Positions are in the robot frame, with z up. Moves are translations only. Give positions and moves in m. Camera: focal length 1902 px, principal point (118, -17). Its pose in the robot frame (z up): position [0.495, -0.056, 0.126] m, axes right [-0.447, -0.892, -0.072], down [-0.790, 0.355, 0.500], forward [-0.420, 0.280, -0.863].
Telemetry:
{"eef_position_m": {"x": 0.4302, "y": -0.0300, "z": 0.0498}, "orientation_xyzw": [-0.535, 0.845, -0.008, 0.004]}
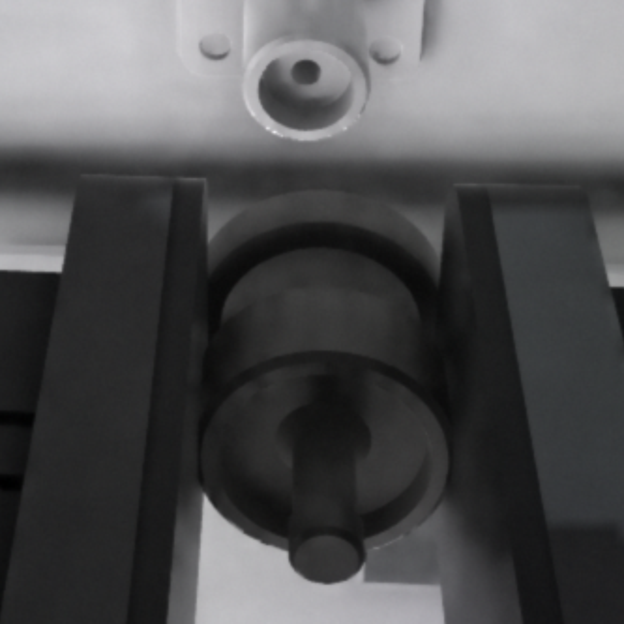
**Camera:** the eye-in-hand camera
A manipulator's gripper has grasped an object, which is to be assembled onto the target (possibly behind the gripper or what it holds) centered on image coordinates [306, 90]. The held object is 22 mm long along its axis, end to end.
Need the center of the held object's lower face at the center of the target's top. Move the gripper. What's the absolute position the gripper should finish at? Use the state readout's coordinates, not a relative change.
{"x": 0.4343, "y": -0.0312, "z": 0.0348}

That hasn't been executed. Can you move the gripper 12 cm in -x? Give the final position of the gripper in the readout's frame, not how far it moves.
{"x": 0.3102, "y": -0.0300, "z": 0.0498}

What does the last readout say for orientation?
[-0.535, 0.845, -0.008, 0.004]
